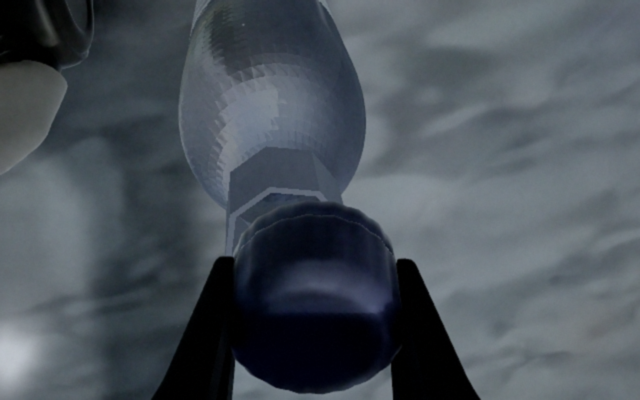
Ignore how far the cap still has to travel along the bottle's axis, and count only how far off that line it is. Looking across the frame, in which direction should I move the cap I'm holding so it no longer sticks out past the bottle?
To the left.
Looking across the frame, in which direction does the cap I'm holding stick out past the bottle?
To the right.
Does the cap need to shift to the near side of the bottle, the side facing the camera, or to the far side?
far
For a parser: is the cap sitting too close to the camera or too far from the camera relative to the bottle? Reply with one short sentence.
It is too close to the camera.
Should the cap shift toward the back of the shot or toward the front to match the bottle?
Toward the back
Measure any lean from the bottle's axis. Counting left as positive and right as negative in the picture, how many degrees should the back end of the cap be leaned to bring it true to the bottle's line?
-5°
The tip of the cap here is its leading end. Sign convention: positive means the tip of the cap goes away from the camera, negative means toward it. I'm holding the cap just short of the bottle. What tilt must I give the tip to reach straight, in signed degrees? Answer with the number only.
5
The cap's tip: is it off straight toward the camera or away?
Toward, by 5°.
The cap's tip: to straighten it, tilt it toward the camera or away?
Away, by 5°.
